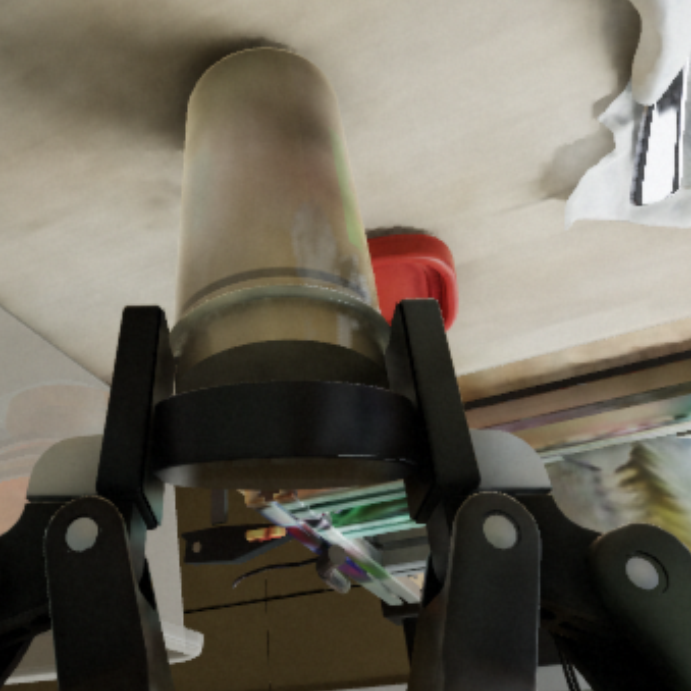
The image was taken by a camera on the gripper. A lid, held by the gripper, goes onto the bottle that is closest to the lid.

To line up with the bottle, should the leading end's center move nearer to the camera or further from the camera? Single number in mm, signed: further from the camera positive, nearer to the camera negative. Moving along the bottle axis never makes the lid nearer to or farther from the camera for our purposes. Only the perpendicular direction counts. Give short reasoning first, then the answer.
Leading end at (281, 413), bottle at (281, 399)
Gap along the axis ≈ 7.4 mm
Pushed straight on, it lands at (279, 379)
Its miss has a component of 19.6 px nearer to the camera
Scale that way ≈ 2.42 px/mm
Offset = 19.6 / 2.42 = 8.1 mm
Answer: 8.1

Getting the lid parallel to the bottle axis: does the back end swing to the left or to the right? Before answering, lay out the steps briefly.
Leading end at (281, 413)
10 mm back along its center line: (283, 468)
If it were straight, that would be at (284, 464)
The difference has a component of 1.6 px to the left
At about 5.47 px/mm, that's 1.6 / 5.47 = 0.3 mm
Its back end leans asin(0.3 / 10) = 2° that way, so its leading end points to the right
Answer: right

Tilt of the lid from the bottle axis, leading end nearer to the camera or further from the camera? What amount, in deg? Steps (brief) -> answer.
Leading end at (281, 413)
10 mm back along its center line: (283, 468)
If it were straight, that would be at (284, 464)
The difference has a component of 5.7 px further from the camera
At about 2.2 px/mm, that's 5.7 / 2.2 = 2.6 mm
Its back end leans asin(2.6 / 10) = 15° that way, so its leading end points nearer to the camera
Answer: nearer, 15 degrees
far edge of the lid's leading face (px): (283, 437)
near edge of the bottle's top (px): (277, 339)
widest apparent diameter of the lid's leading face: 263 px
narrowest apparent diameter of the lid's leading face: 57 px
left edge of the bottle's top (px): (174, 405)
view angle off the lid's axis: 78 degrees
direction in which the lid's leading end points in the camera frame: [-0.01, -0.90, 0.44]
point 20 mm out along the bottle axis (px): (287, 495)
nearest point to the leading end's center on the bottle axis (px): (283, 432)
